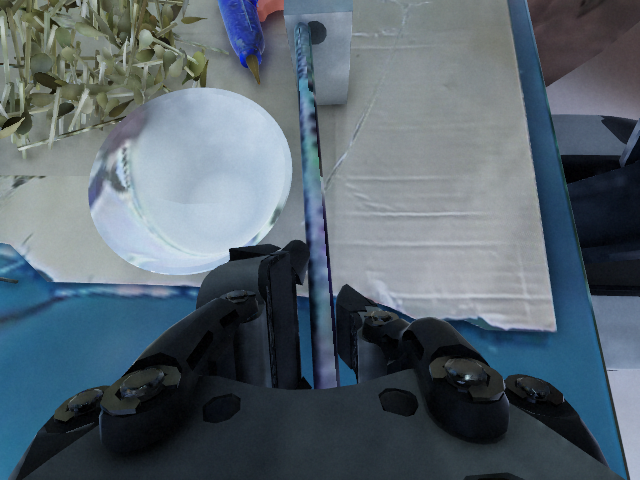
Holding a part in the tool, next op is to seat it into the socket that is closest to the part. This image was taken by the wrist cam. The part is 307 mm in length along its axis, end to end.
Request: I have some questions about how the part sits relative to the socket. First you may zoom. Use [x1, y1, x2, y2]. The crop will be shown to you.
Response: [250, 0, 350, 100]
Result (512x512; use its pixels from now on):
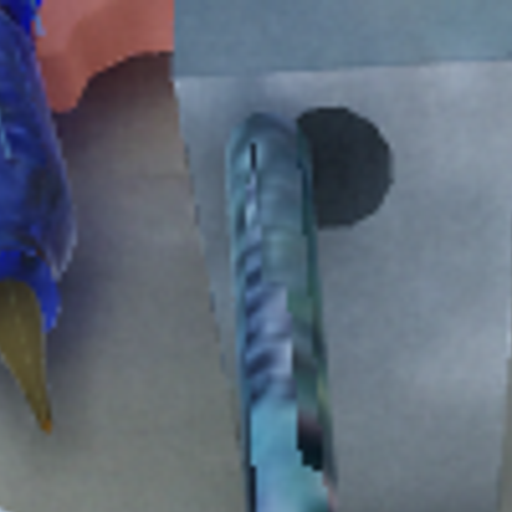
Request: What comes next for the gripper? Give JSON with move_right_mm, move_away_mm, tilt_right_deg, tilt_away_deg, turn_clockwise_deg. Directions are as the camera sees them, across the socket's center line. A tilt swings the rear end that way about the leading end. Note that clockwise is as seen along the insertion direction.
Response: {"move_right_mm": 7.6, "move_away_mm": 1.9, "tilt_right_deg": -4, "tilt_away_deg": 3, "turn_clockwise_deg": 0}
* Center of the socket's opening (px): (331, 170)
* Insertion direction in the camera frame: [0.00, -0.97, 0.24]
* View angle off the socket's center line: 38°
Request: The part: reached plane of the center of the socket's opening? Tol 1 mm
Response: Yes
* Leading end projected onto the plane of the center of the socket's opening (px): (268, 152)
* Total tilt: 4°
